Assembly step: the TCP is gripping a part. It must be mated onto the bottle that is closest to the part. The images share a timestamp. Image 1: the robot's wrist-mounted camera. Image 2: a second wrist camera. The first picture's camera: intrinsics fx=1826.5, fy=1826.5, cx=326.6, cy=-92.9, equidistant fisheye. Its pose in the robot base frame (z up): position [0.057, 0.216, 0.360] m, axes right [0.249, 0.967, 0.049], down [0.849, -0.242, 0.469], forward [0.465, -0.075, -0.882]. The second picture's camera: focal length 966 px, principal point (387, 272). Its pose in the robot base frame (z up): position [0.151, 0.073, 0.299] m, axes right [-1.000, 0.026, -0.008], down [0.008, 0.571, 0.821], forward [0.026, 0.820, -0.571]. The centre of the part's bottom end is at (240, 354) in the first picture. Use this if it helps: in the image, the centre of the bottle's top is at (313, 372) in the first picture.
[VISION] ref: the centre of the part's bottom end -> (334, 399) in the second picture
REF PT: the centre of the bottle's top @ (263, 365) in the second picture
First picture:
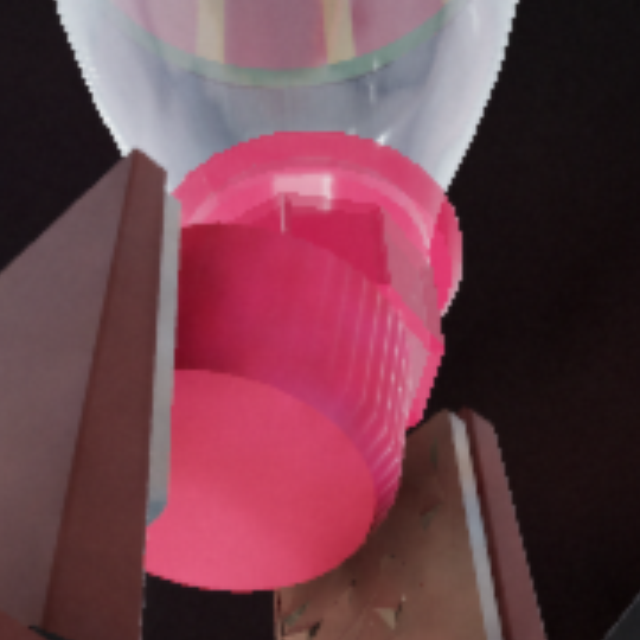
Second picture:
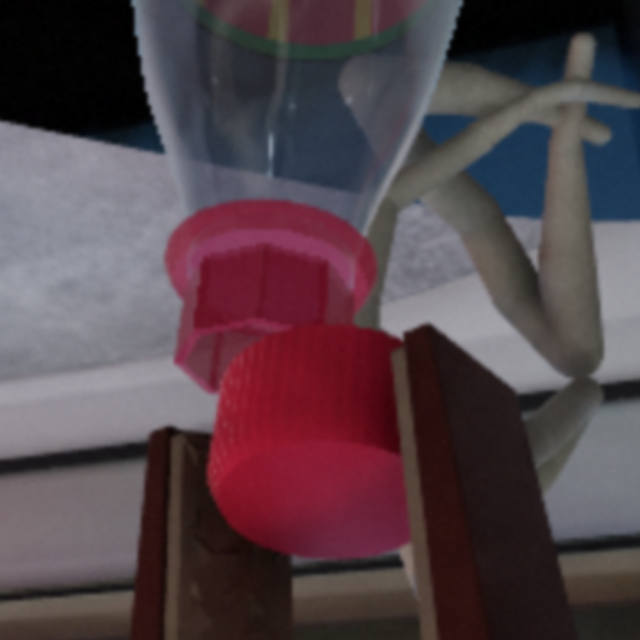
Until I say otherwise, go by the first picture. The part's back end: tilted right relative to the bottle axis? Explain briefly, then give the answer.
Leading end at (240, 354)
10 mm back along its center line: (221, 435)
If it were straight, that would be at (241, 433)
The difference has a component of 20.0 px left
At about 11.94 px/mm, that's 20.0 / 11.94 = 1.7 mm
Its back end leans asin(1.7 / 10) = 10° that way, so its leading end points right
Final answer: No
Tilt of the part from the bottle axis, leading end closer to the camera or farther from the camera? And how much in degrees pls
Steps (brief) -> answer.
Leading end at (240, 354)
10 mm back along its center line: (221, 435)
If it were straight, that would be at (241, 433)
The difference has a component of 2.5 px farther from the camera
At about 8.42 px/mm, that's 2.5 / 8.42 = 0.3 mm
Its back end leans asin(0.3 / 10) = 2° that way, so its leading end points closer to the camera
Final answer: 2 degrees closer
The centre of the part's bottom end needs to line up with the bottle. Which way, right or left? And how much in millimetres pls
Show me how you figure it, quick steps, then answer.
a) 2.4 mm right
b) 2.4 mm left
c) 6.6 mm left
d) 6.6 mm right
Leading end at (240, 354), bottle at (313, 372)
Gap along the axis ≈ 7.6 mm
Pushed straight on, it lands at (239, 298)
Its miss has a component of 70.9 px left
Scale that way ≈ 10.78 px/mm
Offset = 70.9 / 10.78 = 6.6 mm
Final answer: d
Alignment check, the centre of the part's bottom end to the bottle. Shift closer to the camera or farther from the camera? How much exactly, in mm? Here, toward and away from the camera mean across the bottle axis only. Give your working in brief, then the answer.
The first picture: leading end at (240, 354), bottle at (313, 372)
The second picture: leading end at (334, 399), bottle at (263, 365)
Let g be the gap along the axis, d the offset away from the first picture's camera, and s the offset to the right in the first picture
s ≈ -6.6 mm
In the first picture it looks -2.0 mm out along the axis: 0.68 g + 0.74 d + 0.02 s = -2.0
In the second picture it looks 9.9 mm across the axis (right is positive): -1.0 d - 0.06 s = 9.9
Solving: g = 7.6 mm, d = -9.5 mm
Final answer: 9.5 mm farther
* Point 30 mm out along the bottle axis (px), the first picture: (329, 613)
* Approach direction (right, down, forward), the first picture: [-0.05, -0.47, 0.88]
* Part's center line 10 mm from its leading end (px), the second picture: (331, 463)
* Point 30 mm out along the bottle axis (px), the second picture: (243, 576)
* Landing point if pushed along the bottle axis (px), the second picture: (337, 349)
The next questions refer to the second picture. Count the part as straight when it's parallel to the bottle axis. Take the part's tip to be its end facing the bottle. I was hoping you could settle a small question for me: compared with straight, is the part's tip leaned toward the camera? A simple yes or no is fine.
No
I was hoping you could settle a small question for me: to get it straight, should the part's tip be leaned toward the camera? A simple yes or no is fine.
Yes
